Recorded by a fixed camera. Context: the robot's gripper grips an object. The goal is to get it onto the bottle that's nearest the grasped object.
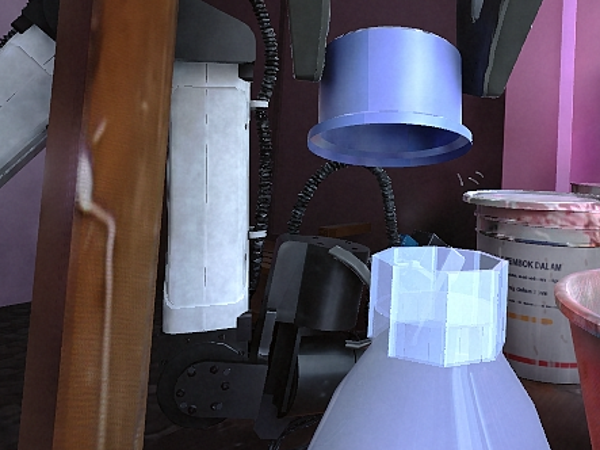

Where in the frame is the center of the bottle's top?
(441, 258)

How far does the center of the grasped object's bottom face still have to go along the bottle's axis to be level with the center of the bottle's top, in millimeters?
21.6 mm

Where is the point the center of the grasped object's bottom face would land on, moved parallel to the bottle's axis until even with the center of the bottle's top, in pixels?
(384, 256)

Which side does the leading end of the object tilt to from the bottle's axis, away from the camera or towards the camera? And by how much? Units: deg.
towards, 15 deg

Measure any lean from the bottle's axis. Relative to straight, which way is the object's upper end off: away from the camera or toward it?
Its upper end is off away from the camera.

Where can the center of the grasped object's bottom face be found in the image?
(390, 148)

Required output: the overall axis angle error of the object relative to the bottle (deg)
15 deg
